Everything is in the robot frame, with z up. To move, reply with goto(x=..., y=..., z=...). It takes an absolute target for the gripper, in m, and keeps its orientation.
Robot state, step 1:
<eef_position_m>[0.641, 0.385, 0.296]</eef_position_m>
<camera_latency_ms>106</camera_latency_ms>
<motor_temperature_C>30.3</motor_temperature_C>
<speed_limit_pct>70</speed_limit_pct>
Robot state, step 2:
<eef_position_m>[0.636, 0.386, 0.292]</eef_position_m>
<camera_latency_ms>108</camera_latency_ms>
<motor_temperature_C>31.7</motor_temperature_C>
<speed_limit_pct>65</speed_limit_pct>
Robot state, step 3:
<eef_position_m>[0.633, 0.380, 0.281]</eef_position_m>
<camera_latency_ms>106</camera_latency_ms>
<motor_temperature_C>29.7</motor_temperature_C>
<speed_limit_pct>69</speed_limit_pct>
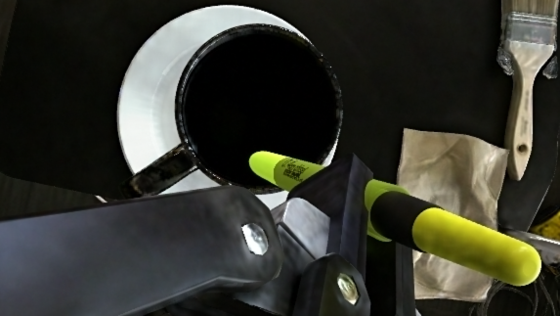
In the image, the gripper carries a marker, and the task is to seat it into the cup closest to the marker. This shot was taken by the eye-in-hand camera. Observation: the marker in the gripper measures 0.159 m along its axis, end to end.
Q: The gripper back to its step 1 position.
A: goto(x=0.641, y=0.385, z=0.296)

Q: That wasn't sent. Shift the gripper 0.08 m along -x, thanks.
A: goto(x=0.553, y=0.380, z=0.281)
